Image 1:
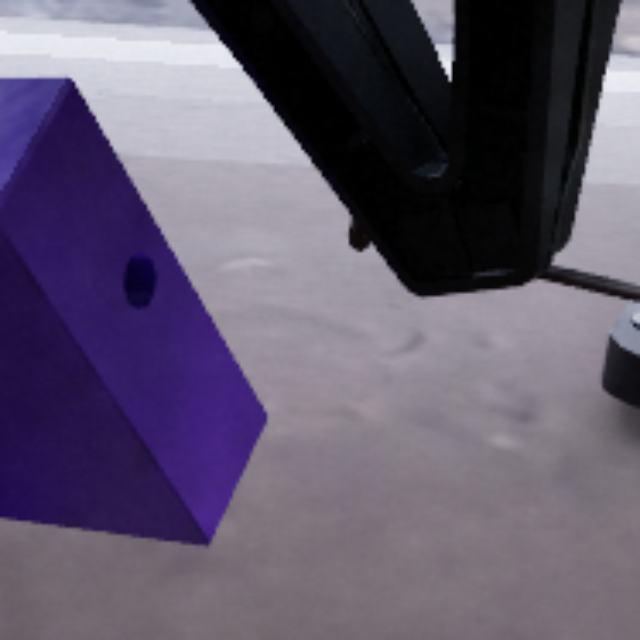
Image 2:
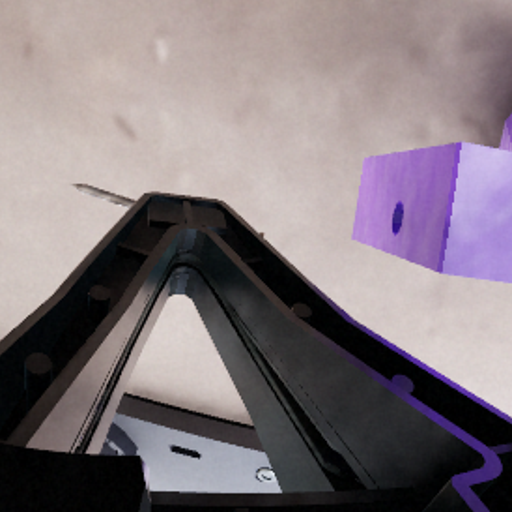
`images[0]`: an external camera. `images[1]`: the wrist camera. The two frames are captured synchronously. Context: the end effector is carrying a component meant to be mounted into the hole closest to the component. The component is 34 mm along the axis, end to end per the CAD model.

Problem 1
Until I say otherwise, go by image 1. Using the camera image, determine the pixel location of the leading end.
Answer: [359, 229]
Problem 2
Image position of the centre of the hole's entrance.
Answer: [140, 281]
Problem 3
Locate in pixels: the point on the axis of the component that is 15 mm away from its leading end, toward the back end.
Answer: [496, 260]
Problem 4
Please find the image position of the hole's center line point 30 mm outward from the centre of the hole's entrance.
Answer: [406, 294]
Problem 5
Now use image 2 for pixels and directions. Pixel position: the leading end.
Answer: [261, 245]
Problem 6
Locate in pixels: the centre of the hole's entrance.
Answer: [397, 218]
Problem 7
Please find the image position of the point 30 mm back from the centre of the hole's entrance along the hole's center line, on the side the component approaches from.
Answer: [220, 190]
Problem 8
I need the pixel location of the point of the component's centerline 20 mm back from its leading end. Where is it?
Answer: [145, 208]
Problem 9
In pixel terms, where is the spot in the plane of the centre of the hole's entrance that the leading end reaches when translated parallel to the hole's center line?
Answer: [390, 263]
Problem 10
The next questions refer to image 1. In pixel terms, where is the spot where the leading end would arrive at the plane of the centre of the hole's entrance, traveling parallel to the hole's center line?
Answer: [169, 223]
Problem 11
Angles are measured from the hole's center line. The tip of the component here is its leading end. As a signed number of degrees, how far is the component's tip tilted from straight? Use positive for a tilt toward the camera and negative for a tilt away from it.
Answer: -1.9°
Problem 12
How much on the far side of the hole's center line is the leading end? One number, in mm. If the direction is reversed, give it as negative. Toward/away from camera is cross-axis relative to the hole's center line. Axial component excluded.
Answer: +5
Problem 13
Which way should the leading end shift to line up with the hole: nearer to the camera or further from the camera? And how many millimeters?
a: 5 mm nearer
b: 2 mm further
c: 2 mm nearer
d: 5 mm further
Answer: a
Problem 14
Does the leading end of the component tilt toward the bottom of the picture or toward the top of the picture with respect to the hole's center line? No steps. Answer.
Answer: Up
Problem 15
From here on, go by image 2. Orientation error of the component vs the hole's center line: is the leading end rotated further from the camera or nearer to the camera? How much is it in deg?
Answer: 4.5° nearer
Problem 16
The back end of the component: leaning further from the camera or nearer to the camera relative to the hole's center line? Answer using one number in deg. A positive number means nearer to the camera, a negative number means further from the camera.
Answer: -4.5
